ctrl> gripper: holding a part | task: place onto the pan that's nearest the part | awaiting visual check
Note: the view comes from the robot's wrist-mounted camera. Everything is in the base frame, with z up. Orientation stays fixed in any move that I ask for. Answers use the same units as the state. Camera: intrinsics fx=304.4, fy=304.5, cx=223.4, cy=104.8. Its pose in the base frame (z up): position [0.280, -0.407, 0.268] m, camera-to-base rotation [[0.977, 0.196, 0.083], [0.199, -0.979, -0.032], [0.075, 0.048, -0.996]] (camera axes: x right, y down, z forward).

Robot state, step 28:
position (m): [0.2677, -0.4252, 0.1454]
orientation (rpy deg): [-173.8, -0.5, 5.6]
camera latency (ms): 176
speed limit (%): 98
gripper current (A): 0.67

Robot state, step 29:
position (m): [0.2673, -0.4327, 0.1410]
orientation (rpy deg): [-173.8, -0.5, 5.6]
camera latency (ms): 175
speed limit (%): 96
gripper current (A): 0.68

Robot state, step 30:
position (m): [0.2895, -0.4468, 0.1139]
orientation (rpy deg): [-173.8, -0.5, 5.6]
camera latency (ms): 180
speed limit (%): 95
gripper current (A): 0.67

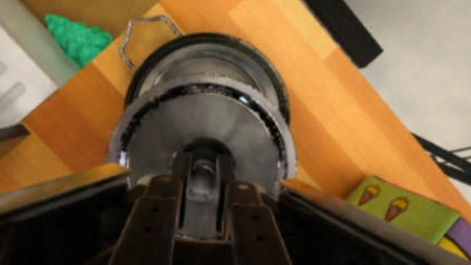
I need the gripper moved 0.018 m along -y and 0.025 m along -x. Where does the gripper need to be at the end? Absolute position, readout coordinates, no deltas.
[0.2645, -0.4648, 0.1139]
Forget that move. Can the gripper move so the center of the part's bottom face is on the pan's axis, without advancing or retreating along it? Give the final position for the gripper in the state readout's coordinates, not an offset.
[0.2878, -0.4210, 0.1139]
